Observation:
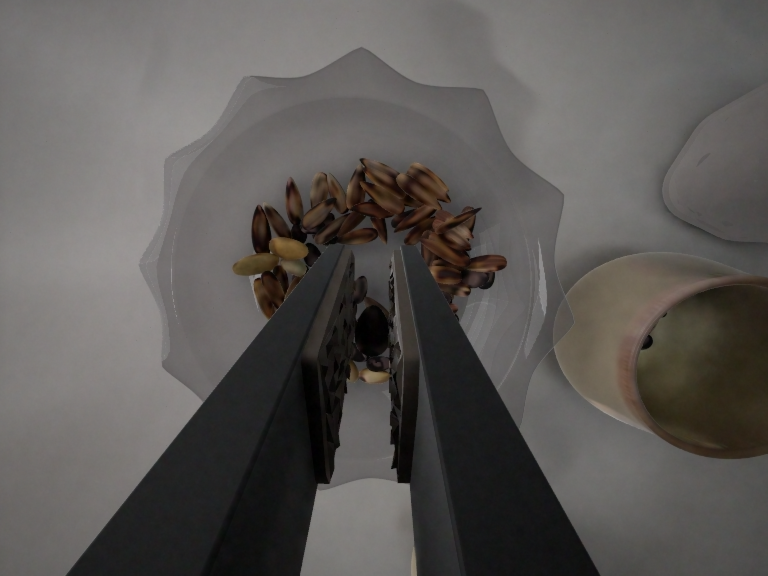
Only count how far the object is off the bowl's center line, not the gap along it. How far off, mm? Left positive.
-20.4 mm

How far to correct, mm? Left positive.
20.4 mm

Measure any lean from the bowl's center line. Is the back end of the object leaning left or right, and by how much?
Right, 11°

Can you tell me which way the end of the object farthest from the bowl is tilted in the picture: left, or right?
Right

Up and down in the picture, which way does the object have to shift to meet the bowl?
Up

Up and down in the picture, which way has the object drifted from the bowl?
Down

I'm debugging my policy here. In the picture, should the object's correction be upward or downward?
Upward

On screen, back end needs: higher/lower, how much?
Lower, 20°

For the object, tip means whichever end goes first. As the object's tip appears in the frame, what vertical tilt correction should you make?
Tip tilted up
